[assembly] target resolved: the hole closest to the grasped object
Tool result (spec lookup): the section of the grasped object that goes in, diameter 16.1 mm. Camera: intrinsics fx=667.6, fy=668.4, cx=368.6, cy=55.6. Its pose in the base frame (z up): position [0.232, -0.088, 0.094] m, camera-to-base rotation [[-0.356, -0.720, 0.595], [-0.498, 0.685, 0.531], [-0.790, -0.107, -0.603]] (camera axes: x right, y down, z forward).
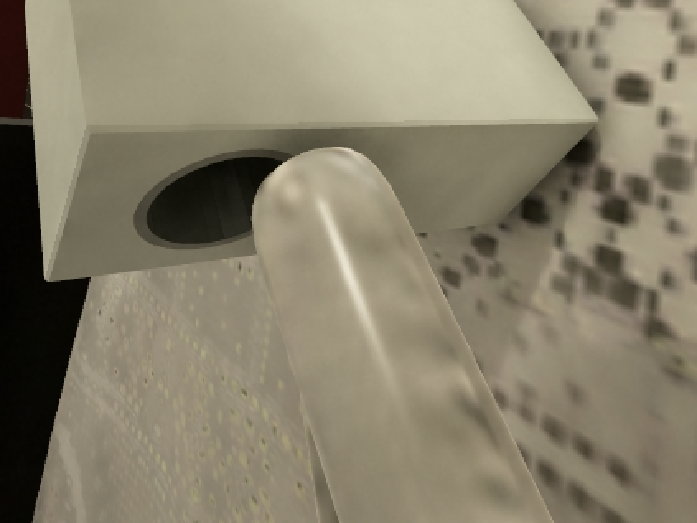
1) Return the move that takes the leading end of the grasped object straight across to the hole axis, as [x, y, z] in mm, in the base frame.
[0.0, 10.5, 4.9]
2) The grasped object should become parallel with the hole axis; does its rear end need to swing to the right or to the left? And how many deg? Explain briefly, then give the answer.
Leading end at x=307, y=174
30 mm back along its center line: x=420, y=460
If it were straight, that would be at x=413, y=462
The difference has a component of 7.9 px to the right
At about 11.68 px/mm, that's 7.9 / 11.68 = 0.7 mm
Its rear end leans asin(0.7 / 30) = 1° that way, so its leading end points to the left
Final answer: 1° left
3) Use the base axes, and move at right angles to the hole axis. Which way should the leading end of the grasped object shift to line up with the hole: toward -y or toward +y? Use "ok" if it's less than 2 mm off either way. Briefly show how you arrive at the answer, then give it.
Move to the right ≈ -9.9 mm, along [0.00, -0.56, -0.83]
Move further from the camera ≈ 6.0 mm, along [0.00, 0.83, -0.56]
y: -9.9 × -0.56 + 6.0 × 0.83 = 10.5 mm
Final answer: +y
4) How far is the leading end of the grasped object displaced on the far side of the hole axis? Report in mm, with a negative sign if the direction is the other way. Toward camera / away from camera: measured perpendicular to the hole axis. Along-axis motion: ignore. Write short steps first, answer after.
Leading end at x=307, y=174, hole at x=225, y=202
Gap along the axis ≈ 3.4 mm
Pushed straight in, it lands at x=299, y=149
Its miss has a component of 26.2 px nearer to the camera
Scale that way ≈ 4.35 px/mm
Offset = 26.2 / 4.35 = 6.0 mm
Final answer: -6.0
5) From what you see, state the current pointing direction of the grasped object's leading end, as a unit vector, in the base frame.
[1.00, 0.00, 0.03]
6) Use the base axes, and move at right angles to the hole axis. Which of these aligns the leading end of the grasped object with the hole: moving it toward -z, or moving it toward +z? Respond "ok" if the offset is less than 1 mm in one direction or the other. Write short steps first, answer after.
Move to the right ≈ -9.9 mm, along [0.00, -0.56, -0.83]
Move further from the camera ≈ 6.0 mm, along [0.00, 0.83, -0.56]
z: -9.9 × -0.83 + 6.0 × -0.56 = 4.9 mm
Final answer: +z
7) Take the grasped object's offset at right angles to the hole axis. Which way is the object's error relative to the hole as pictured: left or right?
Right
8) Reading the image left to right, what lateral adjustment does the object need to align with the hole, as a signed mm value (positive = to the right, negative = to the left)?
-9.9 mm
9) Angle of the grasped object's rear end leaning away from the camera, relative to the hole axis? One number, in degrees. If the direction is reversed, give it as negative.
1
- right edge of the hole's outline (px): x=298, y=177
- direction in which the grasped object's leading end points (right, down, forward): [-0.38, -0.73, 0.57]
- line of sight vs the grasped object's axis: 62°
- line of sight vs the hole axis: 61°
